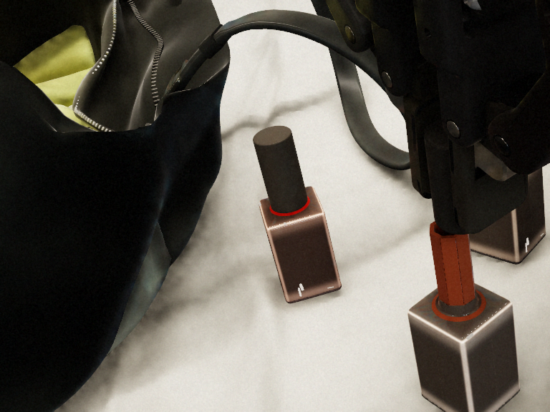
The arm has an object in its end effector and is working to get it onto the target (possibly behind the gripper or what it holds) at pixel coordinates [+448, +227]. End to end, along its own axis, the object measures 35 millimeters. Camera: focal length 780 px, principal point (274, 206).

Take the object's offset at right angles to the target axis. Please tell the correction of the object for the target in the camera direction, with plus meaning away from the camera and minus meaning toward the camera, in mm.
+6 mm
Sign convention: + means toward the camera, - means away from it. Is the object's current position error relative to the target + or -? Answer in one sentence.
The error is +.
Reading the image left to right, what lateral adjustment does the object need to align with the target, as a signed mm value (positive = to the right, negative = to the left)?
-5 mm
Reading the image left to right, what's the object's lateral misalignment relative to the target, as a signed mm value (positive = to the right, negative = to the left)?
+5 mm
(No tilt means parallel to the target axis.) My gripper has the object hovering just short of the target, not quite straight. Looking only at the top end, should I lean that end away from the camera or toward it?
Away from the camera.
